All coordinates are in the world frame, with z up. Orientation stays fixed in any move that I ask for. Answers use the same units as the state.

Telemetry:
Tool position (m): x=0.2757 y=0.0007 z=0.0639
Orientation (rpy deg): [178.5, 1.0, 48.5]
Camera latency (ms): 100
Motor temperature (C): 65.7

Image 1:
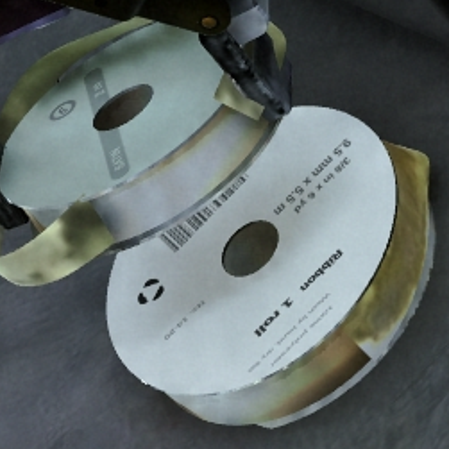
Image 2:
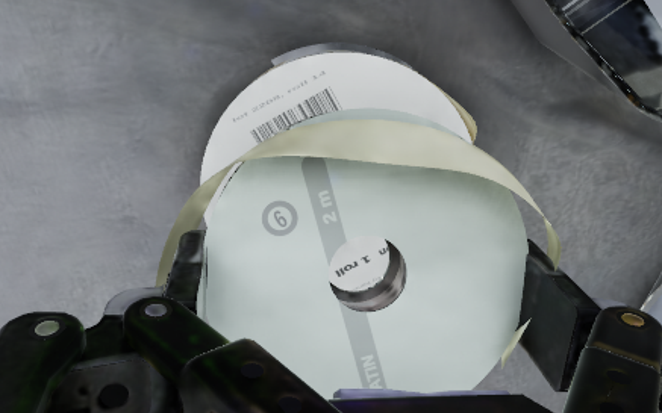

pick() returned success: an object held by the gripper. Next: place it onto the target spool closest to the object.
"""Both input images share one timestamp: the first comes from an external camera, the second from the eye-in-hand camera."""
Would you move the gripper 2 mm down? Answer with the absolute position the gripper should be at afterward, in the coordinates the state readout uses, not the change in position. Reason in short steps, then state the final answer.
Now at x=0.2757 y=0.0007 z=0.0639
Move by x=0.0000 y=0.0000 z=-0.0020
x: 0.2757 + 0.0000 = 0.2757
y: 0.0007 + 0.0000 = 0.0007
z: 0.0639 - 0.0020 = 0.0619
Answer: x=0.2757 y=0.0007 z=0.0619
